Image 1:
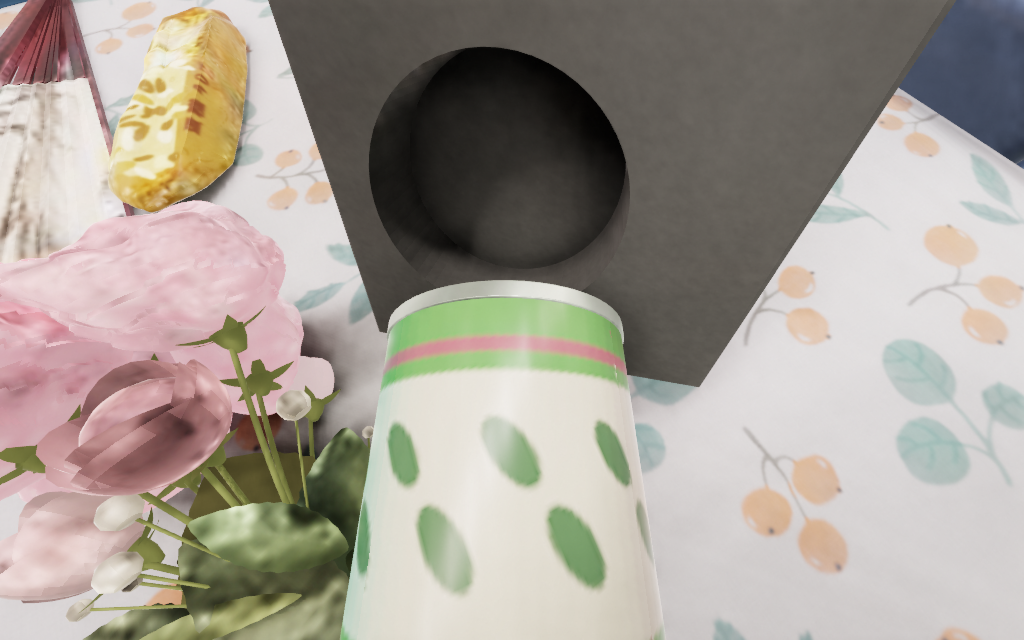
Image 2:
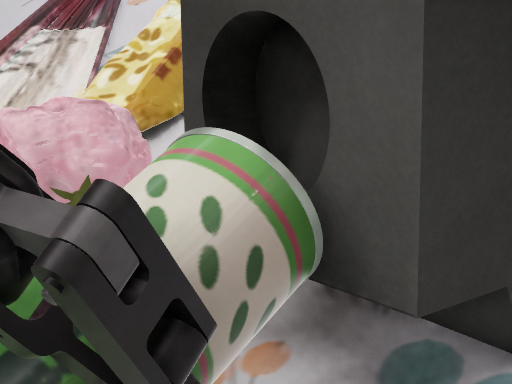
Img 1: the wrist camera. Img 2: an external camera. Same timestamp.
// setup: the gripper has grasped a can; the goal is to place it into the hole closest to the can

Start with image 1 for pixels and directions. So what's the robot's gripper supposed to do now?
Tilt the can's rear end 18 degrees left and 18 degrees towards the camera, pivoting on its leading end. Move the can 16.6 mm left and 27.7 mm towards the camera. Then slide it straight in.
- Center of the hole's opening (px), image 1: (493, 212)
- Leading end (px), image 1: (505, 338)
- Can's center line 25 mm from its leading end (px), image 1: (505, 425)
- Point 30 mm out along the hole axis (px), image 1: (457, 275)
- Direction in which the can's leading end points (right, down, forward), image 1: [0.00, -0.91, 0.42]
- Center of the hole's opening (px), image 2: (261, 110)
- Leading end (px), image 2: (242, 208)
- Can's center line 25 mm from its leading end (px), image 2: (199, 251)
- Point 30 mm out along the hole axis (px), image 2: (193, 121)
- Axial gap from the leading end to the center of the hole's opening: 15.6 mm
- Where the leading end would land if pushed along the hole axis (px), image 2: (276, 200)
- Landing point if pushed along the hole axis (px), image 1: (516, 305)
